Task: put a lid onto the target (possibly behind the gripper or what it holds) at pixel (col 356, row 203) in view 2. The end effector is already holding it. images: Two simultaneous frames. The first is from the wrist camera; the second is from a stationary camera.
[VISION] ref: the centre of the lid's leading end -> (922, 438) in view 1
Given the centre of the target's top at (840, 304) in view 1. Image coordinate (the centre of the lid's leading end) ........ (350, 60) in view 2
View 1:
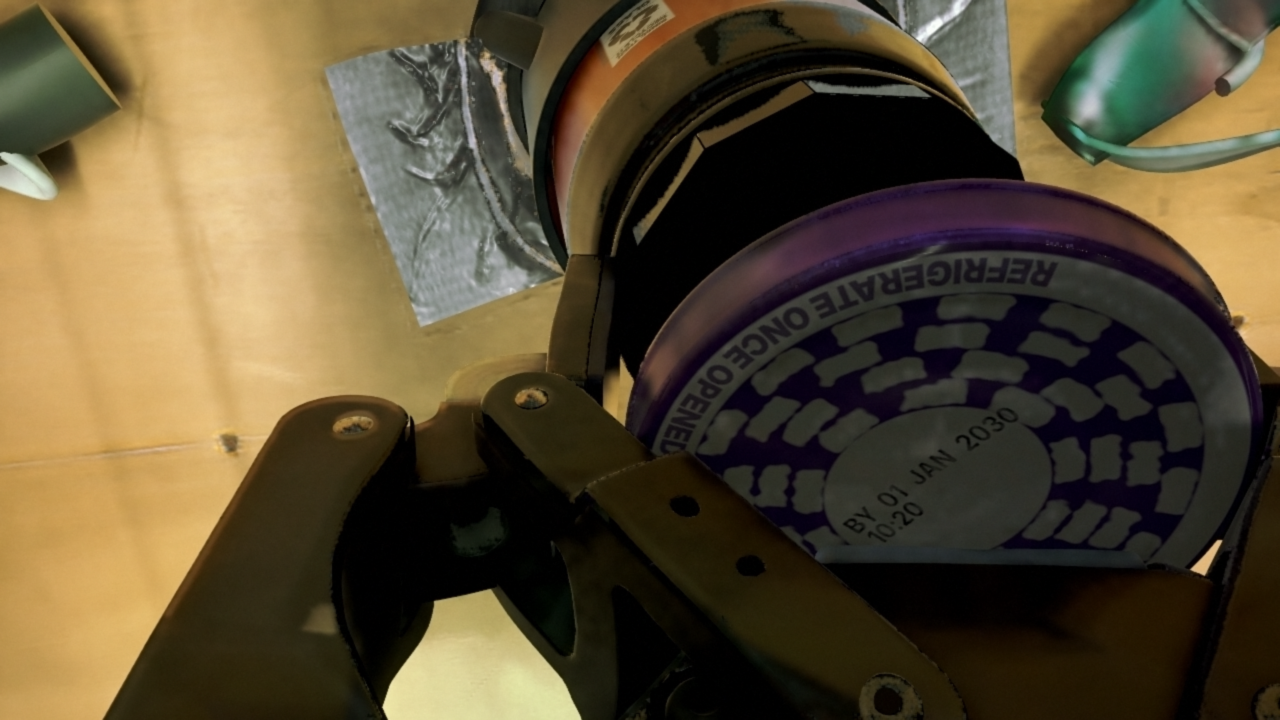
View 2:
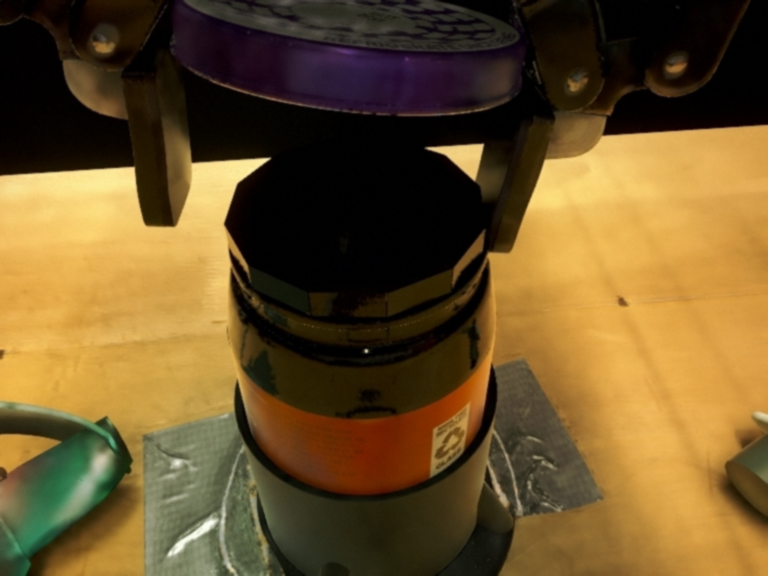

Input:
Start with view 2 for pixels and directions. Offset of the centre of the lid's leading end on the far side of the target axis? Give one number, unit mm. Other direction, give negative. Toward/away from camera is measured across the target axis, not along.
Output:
2
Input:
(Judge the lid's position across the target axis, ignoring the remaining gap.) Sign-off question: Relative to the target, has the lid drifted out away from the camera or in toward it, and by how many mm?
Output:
Out away from the camera, 2 mm
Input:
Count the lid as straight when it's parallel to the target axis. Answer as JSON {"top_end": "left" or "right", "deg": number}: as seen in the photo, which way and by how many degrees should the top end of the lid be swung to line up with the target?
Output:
{"top_end": "left", "deg": 8}
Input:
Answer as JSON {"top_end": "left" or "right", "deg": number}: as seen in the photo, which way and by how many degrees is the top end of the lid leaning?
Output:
{"top_end": "right", "deg": 8}
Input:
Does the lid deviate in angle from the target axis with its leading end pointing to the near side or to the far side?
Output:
near side
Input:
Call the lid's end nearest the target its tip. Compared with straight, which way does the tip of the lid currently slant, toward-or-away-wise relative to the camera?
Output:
Toward the camera
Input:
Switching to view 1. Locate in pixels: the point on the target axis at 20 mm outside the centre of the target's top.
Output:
(885, 371)
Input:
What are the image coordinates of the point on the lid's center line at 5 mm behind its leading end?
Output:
(930, 470)
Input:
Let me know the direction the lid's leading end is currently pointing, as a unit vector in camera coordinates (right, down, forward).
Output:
[0.01, -0.62, 0.78]
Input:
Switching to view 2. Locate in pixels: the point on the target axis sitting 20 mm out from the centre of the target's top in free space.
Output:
(352, 126)
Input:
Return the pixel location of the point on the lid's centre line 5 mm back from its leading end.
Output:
(352, 33)
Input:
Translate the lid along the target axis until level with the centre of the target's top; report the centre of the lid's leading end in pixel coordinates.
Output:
(356, 199)
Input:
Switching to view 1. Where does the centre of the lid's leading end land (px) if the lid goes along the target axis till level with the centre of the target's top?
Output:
(838, 314)
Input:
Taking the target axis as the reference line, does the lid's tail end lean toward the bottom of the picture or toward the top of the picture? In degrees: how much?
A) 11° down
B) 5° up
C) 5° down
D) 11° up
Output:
A
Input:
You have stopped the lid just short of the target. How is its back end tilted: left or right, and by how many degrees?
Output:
Left, 8°
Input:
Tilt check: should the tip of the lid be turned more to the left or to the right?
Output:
left
